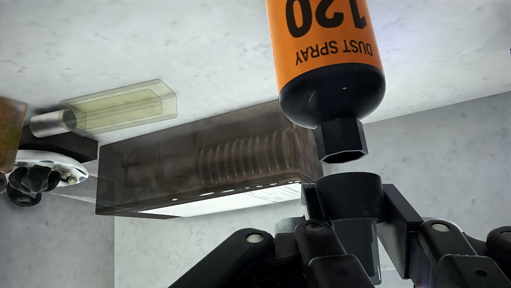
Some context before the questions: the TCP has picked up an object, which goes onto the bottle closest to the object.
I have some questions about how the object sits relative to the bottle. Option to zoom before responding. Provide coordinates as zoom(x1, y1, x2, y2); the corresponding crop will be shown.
zoom(260, 118, 430, 288)
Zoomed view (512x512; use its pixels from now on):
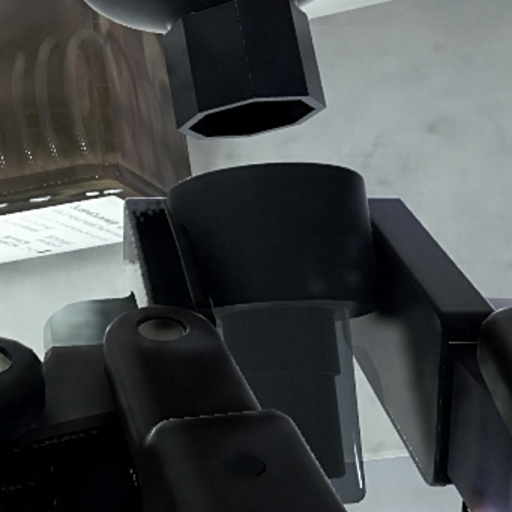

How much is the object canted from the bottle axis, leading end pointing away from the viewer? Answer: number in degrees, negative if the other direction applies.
2.4

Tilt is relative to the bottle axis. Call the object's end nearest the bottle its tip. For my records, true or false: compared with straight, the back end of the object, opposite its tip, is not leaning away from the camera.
True

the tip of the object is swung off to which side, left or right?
right

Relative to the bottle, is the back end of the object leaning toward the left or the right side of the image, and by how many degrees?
Toward the left side, 4.6 degrees

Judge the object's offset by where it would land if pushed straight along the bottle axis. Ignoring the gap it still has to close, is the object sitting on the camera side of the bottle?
Yes

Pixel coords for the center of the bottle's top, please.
(250, 119)

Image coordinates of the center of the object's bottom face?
(263, 186)

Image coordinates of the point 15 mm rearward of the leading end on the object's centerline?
(275, 298)

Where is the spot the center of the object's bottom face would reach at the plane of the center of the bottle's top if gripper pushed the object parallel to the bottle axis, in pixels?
(249, 110)

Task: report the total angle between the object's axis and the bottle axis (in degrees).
5.2
